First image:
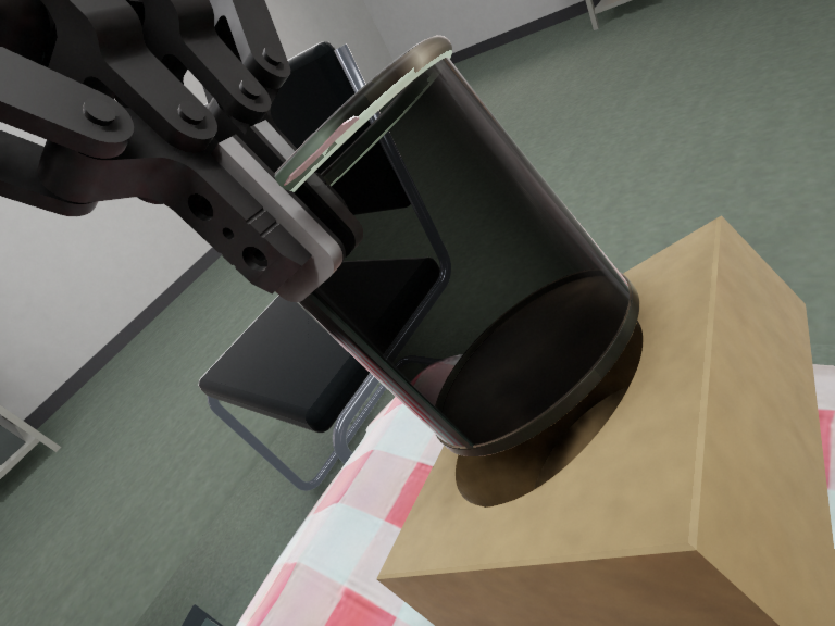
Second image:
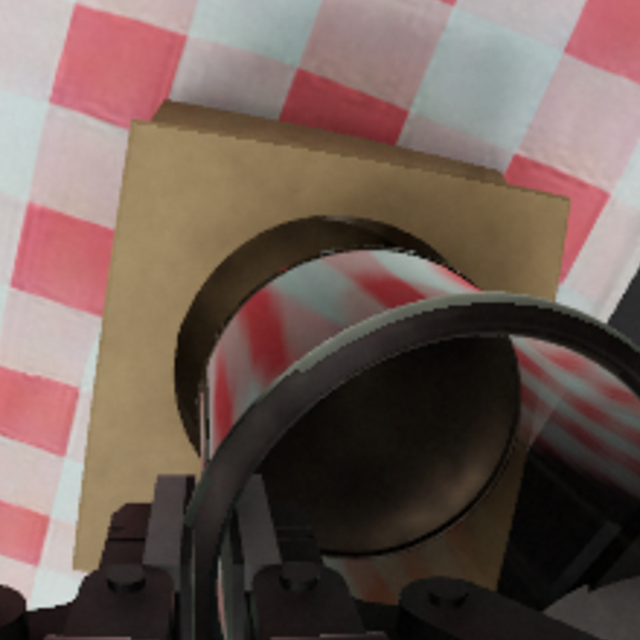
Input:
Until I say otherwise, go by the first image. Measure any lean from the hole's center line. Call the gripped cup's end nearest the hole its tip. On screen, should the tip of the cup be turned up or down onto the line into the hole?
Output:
up
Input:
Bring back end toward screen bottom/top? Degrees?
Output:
Toward screen bottom, 5°
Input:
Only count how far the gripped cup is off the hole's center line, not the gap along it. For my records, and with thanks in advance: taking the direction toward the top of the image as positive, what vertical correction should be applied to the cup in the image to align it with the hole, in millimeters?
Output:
-8.2 mm
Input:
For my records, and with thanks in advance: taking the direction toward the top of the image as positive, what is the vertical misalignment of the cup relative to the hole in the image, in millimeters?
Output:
+8.2 mm
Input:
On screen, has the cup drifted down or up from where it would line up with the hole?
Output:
Up
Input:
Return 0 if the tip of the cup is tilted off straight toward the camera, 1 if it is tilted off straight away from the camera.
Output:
1
